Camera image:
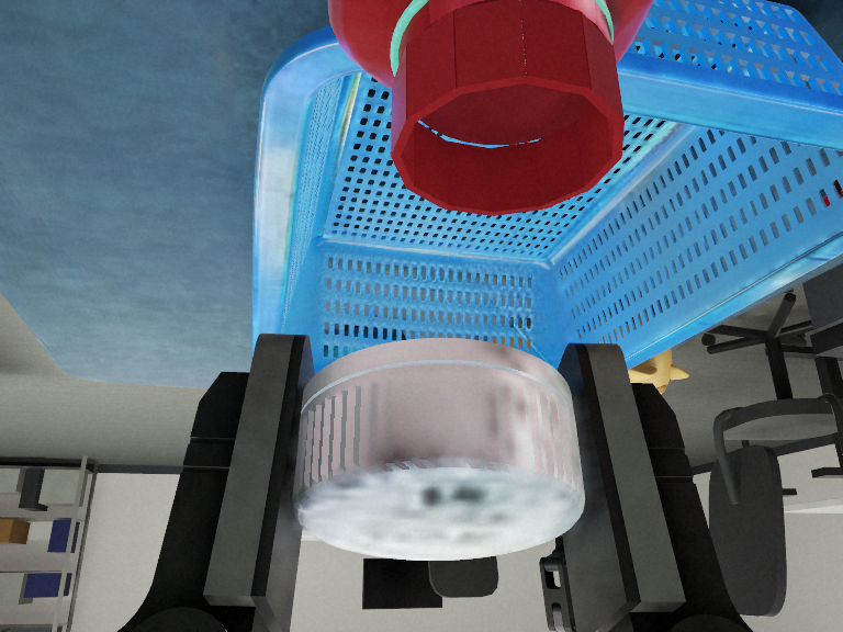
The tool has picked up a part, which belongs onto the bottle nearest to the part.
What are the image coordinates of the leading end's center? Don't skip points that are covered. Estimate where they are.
[435, 411]
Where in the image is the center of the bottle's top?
[506, 157]
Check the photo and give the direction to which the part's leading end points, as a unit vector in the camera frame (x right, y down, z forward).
[-0.01, -0.81, 0.58]
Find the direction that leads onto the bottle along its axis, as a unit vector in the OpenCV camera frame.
[-0.01, -0.93, 0.36]
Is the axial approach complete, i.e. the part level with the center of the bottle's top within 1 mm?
No
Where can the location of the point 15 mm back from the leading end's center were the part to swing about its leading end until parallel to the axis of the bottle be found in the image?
[437, 516]
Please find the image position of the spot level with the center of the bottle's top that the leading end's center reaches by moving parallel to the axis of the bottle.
[432, 208]
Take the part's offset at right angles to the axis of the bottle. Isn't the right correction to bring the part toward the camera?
Yes
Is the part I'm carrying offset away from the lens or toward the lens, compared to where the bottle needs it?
It's offset away from the lens.
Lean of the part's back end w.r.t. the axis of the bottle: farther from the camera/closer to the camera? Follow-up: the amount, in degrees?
Closer, 14.2°
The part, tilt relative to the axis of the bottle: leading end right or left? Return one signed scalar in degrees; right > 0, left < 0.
-1.2
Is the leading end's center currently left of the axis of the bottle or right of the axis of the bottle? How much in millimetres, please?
Left, 12.1 mm
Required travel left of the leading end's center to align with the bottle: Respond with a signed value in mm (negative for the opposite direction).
-12.1
